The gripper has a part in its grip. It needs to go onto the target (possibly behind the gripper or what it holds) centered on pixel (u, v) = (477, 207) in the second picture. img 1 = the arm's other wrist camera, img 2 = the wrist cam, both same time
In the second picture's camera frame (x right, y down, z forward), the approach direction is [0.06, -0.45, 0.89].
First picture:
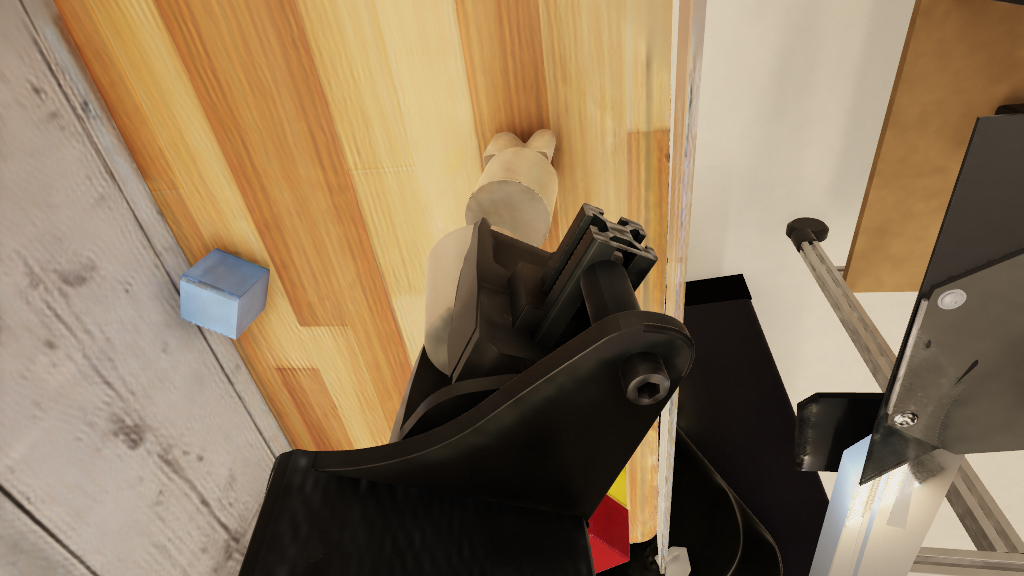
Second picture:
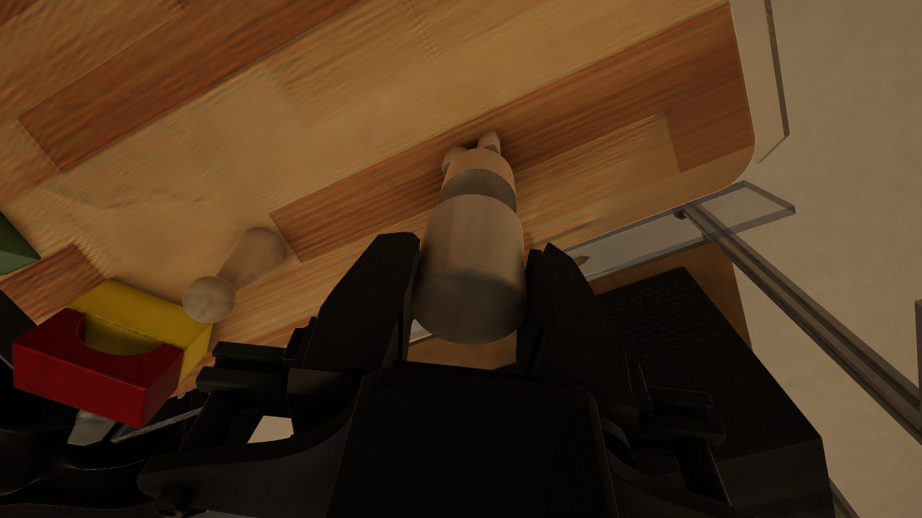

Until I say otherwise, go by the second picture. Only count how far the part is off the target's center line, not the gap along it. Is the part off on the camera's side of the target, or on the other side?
the camera's side
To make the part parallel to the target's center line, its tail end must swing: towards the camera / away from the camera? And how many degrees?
16° towards
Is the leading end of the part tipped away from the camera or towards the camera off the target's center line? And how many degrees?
16° towards
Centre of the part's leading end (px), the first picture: (478, 266)
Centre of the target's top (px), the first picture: (507, 220)
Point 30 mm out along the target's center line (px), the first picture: (490, 268)
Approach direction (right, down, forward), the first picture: [0.15, -0.56, 0.81]
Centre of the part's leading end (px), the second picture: (473, 232)
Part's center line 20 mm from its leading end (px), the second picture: (470, 280)
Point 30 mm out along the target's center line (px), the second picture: (474, 242)
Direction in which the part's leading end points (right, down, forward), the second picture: [0.07, -0.68, 0.73]
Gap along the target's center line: 30 mm
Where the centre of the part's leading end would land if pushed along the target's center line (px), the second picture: (476, 198)
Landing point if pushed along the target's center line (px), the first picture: (497, 217)
